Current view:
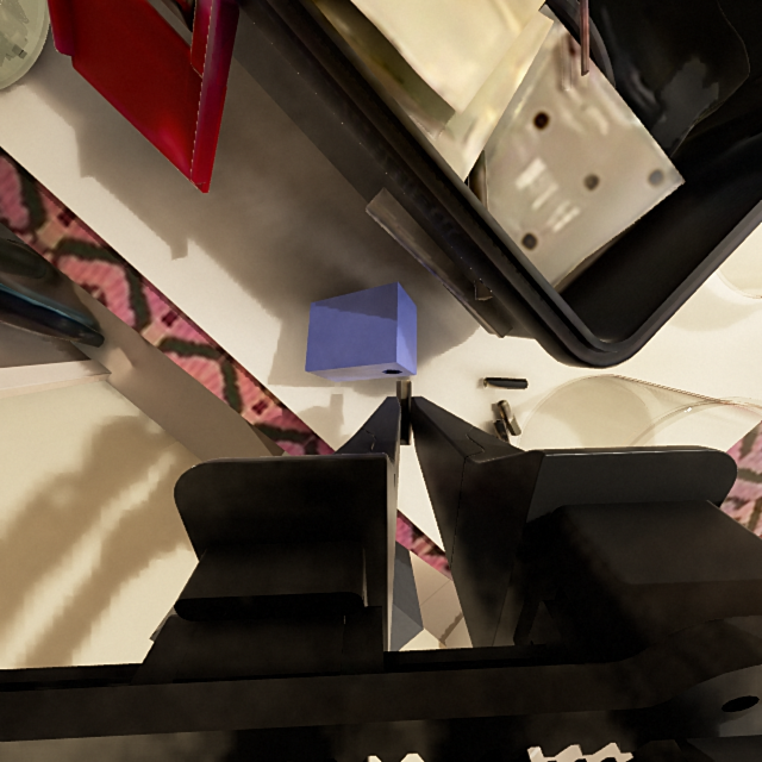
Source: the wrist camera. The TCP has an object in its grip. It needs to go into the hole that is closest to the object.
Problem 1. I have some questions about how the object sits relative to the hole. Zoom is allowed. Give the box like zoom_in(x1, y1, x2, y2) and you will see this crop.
zoom_in(350, 340, 470, 460)
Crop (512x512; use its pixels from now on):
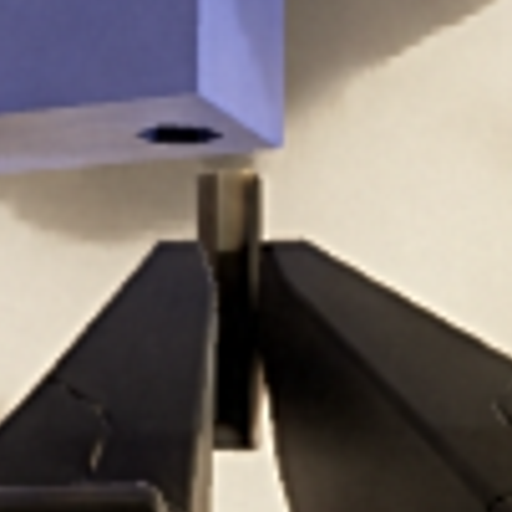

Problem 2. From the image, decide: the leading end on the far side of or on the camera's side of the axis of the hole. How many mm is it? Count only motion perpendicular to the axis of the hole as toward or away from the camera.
4 mm to the far side

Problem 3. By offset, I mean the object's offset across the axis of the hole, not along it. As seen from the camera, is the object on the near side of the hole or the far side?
far

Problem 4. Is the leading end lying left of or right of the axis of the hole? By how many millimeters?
5 mm right

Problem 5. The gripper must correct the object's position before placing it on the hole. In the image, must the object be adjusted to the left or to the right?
To the left

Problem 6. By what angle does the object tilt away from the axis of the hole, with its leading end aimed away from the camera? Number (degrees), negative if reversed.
-1.7
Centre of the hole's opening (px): (179, 135)
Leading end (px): (229, 173)
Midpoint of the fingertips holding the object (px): (220, 294)
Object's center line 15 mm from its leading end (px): (229, 330)
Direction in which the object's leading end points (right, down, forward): [0.02, -0.98, 0.18]
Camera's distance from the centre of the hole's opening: 11.2 cm
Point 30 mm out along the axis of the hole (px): (173, 465)
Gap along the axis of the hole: 3 mm
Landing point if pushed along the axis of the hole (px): (229, 146)
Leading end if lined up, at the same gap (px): (178, 162)
